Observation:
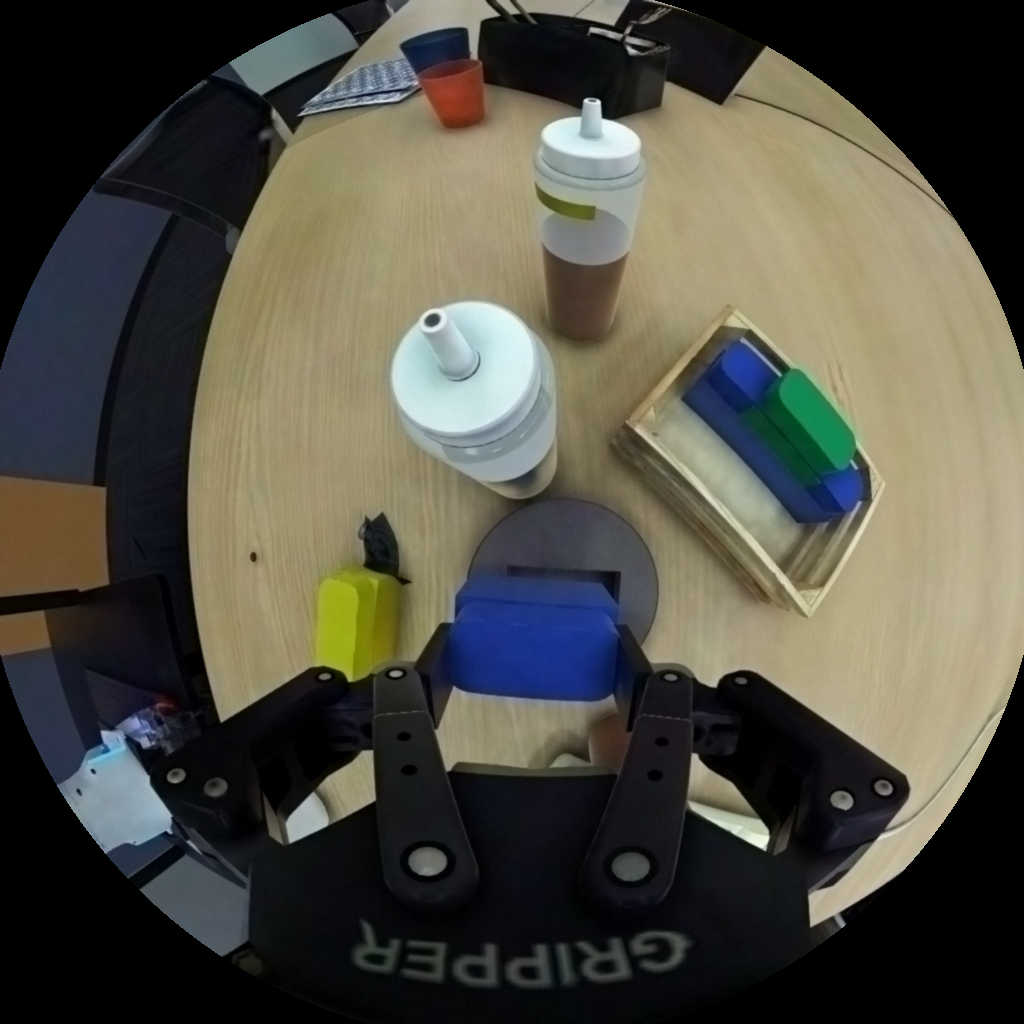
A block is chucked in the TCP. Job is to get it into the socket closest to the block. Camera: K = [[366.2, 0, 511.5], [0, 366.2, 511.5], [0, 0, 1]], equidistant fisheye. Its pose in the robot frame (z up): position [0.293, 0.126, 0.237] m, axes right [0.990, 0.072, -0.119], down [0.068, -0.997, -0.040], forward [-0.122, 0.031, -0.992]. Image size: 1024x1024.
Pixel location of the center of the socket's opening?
(562, 597)
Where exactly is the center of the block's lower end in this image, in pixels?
(534, 609)
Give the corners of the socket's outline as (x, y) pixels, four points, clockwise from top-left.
(507, 564), (621, 571), (616, 627), (504, 620)
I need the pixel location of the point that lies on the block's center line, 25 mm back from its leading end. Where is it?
(534, 628)
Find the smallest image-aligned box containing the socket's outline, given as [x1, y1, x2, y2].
[504, 564, 621, 627]
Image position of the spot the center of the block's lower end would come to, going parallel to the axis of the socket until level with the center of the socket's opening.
(537, 597)
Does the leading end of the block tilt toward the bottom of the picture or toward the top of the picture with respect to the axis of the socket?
Up
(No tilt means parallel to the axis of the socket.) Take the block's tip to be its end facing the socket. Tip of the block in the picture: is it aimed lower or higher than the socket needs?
higher
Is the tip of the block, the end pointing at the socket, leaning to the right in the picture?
No
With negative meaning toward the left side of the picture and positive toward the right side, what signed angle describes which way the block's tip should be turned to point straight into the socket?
+3.6°
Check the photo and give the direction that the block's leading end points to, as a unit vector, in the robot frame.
[-0.07, 0.09, -0.99]
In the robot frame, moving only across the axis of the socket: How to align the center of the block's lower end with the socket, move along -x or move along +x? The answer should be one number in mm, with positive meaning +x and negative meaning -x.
14.0
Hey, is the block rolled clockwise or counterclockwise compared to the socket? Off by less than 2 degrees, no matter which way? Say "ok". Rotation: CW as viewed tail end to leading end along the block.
ok
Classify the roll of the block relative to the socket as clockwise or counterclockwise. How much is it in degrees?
1.5 degrees clockwise
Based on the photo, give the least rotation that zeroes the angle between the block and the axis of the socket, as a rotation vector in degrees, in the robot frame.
[-5, -4, 0]
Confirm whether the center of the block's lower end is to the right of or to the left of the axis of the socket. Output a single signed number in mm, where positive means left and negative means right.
14.0
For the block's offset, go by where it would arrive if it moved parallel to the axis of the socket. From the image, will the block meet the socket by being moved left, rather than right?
No
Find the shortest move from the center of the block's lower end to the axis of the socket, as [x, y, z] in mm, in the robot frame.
[14.0, 1.2, 0.0]
